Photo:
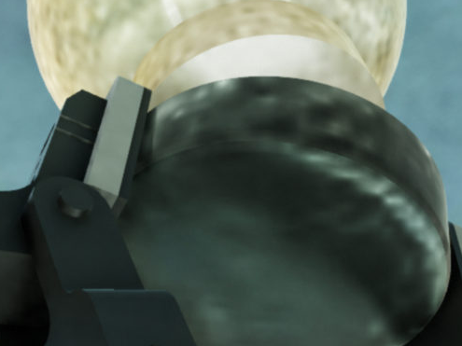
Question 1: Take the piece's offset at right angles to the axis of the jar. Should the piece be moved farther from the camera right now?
No
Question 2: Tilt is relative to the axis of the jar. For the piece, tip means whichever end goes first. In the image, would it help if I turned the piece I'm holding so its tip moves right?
No
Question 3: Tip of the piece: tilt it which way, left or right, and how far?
16.8° to the left
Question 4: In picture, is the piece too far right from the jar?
No
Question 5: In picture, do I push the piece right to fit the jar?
Yes
